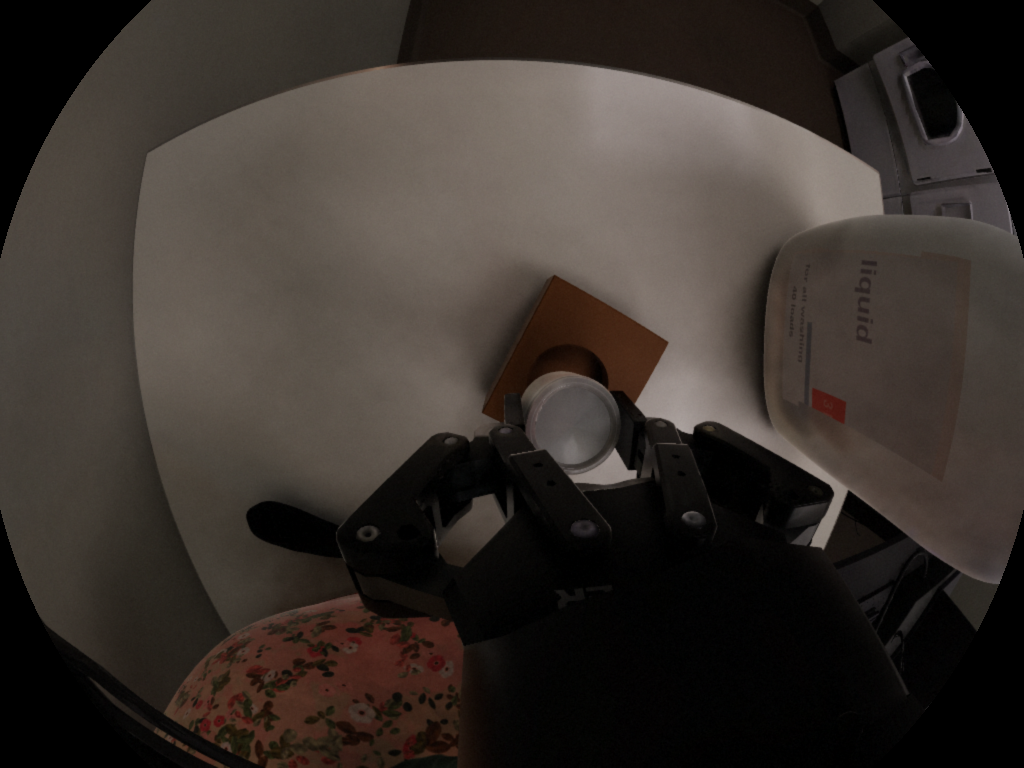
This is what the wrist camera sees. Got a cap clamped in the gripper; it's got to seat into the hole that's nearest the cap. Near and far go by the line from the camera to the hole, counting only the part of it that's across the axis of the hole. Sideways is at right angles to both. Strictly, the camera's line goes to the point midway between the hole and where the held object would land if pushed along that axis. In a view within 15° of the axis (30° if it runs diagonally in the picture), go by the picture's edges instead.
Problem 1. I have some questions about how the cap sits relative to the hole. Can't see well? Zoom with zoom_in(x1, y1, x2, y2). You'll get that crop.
zoom_in(460, 310, 640, 490)
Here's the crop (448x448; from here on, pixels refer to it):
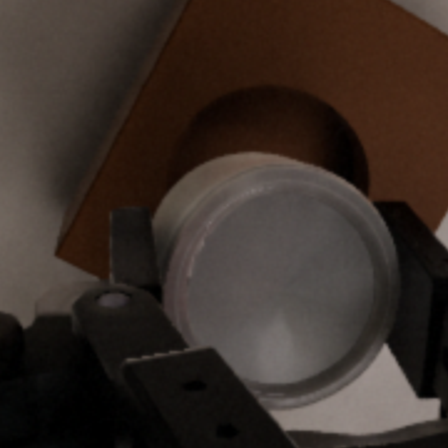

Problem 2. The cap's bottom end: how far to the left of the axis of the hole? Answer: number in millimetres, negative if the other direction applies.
10.1

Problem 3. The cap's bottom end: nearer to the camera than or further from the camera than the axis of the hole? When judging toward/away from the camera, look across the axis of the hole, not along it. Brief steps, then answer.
Leading end at x=253, y=266, hole at x=267, y=190
Gap along the axis ≈ 23.4 mm
Pushed straight in, it lands at x=239, y=233
Its miss has a component of 23.5 px further from the camera
Scale that way ≈ 4.36 px/mm
Offset = 23.5 / 4.36 = 5.4 mm
Answer: further

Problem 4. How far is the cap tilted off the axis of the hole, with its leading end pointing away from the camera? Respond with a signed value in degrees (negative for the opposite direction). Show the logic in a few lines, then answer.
Leading end at x=253, y=266
20 mm back along its center line: x=270, y=288
If it were straight, that would be at x=269, y=301
The difference has a component of 10.3 px nearer to the camera
At about 5.3 px/mm, that's 10.3 / 5.3 = 1.9 mm
Its back end leans asin(1.9 / 20) = 5° that way, so its leading end points further from the camera
Answer: 5

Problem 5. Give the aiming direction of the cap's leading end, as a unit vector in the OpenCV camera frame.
[-0.02, -0.11, 0.99]
